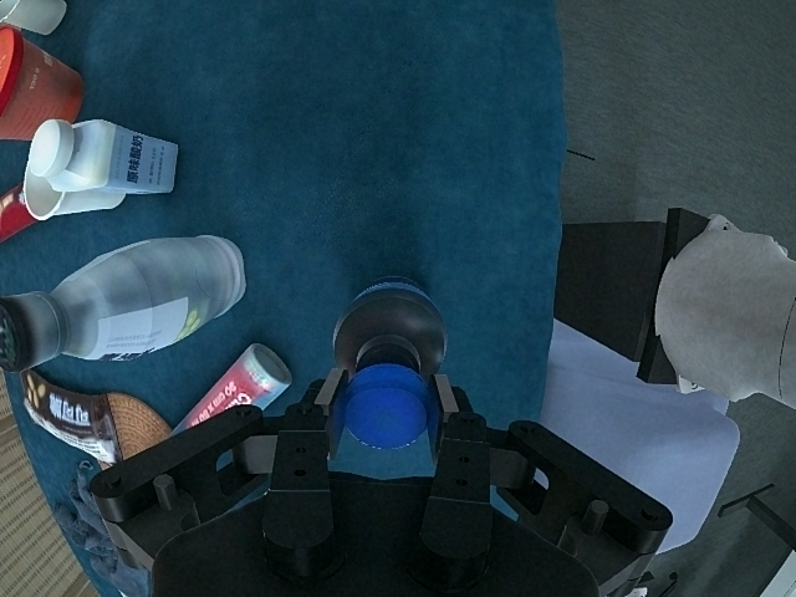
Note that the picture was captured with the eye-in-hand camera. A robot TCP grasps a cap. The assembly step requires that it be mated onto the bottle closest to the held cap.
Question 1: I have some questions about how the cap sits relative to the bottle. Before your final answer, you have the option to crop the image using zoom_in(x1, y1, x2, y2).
zoom_in(310, 270, 470, 430)
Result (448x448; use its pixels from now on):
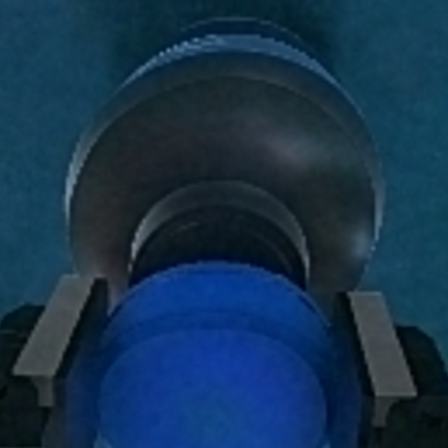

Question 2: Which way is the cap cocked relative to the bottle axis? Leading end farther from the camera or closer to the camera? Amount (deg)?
Closer, 7 deg

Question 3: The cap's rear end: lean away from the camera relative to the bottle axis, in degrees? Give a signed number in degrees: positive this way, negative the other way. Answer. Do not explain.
+7

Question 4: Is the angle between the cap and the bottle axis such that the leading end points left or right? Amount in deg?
0 deg

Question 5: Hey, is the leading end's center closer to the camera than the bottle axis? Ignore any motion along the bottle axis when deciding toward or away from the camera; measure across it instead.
No

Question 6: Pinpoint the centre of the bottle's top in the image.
[218, 295]

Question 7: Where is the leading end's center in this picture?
[216, 357]

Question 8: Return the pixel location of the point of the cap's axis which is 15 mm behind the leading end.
[214, 416]

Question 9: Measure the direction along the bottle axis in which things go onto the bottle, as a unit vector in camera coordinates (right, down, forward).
[-0.01, -0.17, 0.99]

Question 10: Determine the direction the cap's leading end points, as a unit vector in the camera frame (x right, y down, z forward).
[0.00, -0.29, 0.96]

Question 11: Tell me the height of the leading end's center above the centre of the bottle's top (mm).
7.9 mm

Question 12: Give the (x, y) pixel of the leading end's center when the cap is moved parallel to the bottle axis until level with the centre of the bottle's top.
[217, 336]
